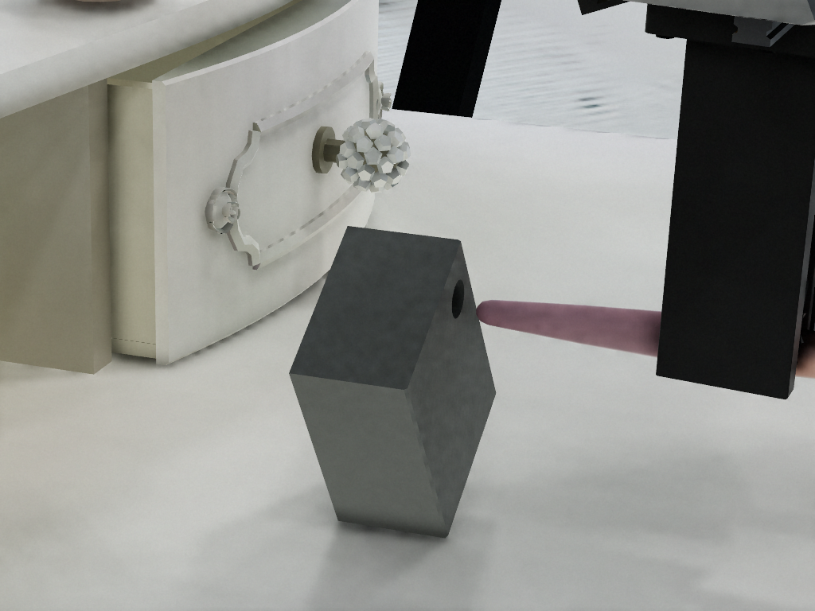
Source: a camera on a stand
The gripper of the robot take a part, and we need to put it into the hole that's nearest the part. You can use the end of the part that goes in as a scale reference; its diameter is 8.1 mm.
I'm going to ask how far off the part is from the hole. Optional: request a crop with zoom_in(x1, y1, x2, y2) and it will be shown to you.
zoom_in(390, 170, 630, 410)
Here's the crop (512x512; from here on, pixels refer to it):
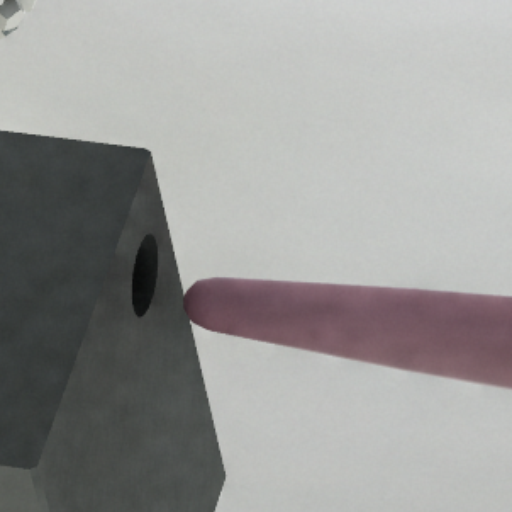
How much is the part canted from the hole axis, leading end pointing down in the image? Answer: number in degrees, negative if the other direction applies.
0
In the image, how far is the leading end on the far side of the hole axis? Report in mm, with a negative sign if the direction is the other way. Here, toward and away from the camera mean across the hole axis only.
6.8
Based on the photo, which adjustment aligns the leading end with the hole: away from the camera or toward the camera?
toward
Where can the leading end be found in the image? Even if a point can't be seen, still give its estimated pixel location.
(186, 300)
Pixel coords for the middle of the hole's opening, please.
(144, 275)
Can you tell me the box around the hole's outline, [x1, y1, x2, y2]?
[131, 233, 158, 317]
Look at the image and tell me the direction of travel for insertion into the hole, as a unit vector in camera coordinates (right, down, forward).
[-0.94, -0.13, 0.31]
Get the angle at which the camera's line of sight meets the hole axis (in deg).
73°
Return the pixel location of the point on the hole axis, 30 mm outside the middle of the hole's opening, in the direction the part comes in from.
(423, 312)
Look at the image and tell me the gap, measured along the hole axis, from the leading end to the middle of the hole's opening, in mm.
2.9 mm
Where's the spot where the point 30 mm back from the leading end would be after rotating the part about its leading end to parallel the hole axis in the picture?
(463, 337)
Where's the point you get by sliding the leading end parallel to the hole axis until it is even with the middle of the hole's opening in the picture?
(161, 296)
